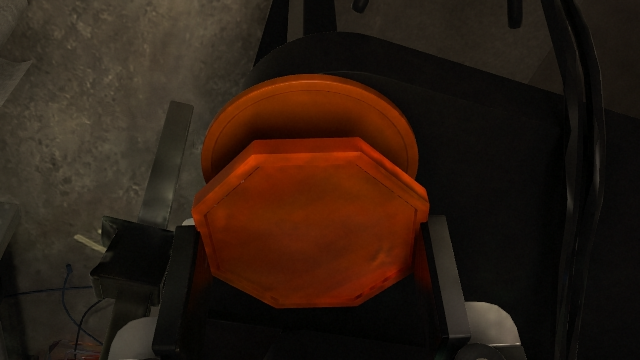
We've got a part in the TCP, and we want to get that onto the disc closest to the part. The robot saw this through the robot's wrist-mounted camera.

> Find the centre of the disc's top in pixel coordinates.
(310, 171)
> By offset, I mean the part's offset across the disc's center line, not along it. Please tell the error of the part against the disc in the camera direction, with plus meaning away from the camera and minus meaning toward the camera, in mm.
+4.3 mm
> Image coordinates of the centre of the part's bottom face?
(312, 224)
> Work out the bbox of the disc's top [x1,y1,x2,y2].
[200, 80, 418, 239]
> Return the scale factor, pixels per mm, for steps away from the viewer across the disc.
2.3
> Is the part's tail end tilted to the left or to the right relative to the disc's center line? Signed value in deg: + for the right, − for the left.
-1
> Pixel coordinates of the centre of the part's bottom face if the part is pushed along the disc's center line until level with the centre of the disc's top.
(311, 181)
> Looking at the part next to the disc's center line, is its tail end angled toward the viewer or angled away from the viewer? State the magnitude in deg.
3° toward
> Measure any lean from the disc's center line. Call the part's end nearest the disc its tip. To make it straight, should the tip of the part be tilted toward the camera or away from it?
The tip should be tilted 3° toward the camera.
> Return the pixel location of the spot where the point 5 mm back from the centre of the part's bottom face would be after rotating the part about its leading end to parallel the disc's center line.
(312, 237)
